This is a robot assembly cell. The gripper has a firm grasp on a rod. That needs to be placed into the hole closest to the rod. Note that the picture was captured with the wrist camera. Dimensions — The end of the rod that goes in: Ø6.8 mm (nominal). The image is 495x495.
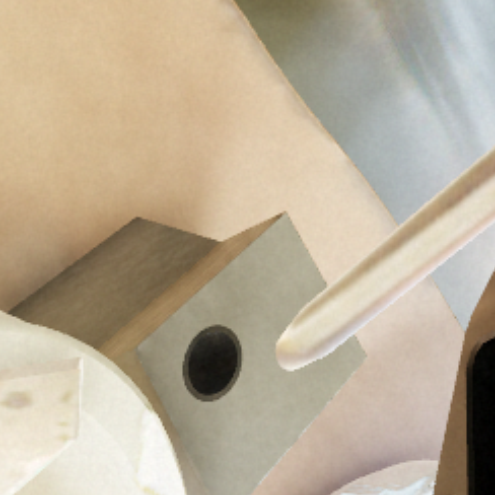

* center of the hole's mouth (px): [213, 362]
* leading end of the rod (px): [291, 350]
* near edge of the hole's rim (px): [187, 371]
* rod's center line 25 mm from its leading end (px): [379, 277]
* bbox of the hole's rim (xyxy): [187, 331, 237, 395]
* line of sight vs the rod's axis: 31°
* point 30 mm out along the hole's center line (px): [313, 325]
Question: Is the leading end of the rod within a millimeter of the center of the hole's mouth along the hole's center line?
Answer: no
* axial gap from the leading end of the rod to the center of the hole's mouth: 31.9 mm
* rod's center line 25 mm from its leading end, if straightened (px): [392, 314]
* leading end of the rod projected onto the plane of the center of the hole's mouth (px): [183, 389]
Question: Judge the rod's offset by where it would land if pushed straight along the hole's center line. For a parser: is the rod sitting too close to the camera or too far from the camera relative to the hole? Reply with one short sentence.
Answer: It is too close to the camera.
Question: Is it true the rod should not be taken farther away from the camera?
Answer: No
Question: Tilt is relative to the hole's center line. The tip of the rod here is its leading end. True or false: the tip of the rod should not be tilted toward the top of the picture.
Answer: False
